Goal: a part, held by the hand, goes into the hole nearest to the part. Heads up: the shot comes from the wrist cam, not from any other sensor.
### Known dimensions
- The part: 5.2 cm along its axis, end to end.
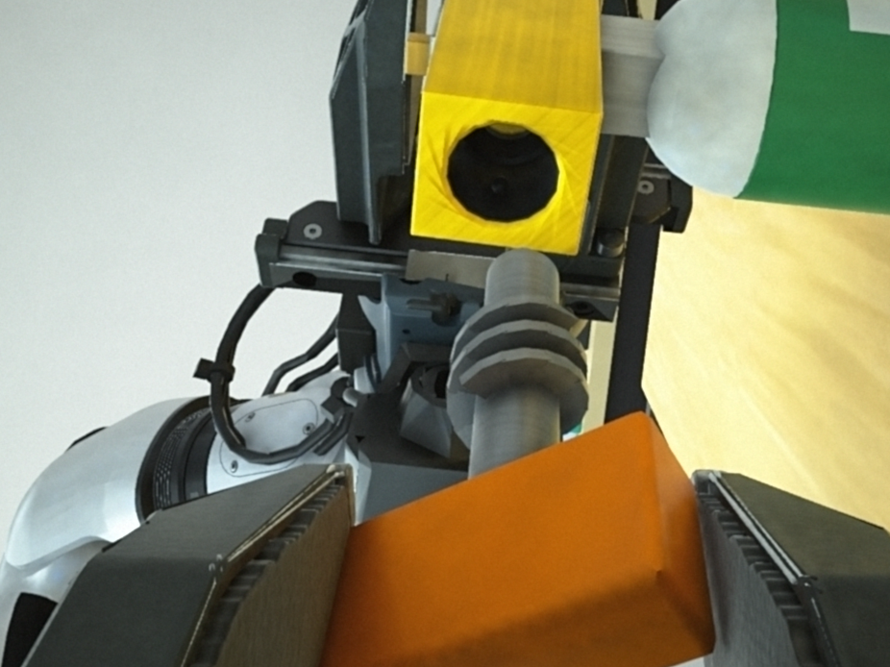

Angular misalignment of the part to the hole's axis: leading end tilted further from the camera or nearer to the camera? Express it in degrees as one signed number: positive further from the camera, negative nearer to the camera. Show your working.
Leading end at (523, 256)
30 mm back along its center line: (515, 452)
If it were straight, that would be at (513, 465)
The difference has a component of 12.9 px nearer to the camera
At about 9.18 px/mm, that's 12.9 / 9.18 = 1.4 mm
Its tail end leans asin(1.4 / 30) = 3° that way, so its leading end points further from the camera
Answer: 3

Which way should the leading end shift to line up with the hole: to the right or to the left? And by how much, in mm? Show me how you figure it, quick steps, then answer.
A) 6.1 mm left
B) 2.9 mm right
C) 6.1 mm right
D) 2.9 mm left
Leading end at (523, 256), hole at (501, 176)
Gap along the axis ≈ 18.9 mm
Pushed straight in, it lands at (528, 164)
Its miss has a component of 25.4 px to the right
Scale that way ≈ 8.79 px/mm
Offset = 25.4 / 8.79 = 2.9 mm
Answer: D

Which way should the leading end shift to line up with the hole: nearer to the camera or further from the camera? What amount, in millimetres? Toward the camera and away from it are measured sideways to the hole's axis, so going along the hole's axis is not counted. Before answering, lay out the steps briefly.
Leading end at (523, 256), hole at (501, 176)
Gap along the axis ≈ 18.9 mm
Pushed straight in, it lands at (528, 164)
Its miss has a component of 13.8 px nearer to the camera
Scale that way ≈ 7.7 px/mm
Offset = 13.8 / 7.7 = 1.8 mm
Answer: 1.8 mm further

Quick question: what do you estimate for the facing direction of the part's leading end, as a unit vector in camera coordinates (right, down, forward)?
[0.06, -0.56, 0.83]

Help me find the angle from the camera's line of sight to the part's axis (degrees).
31
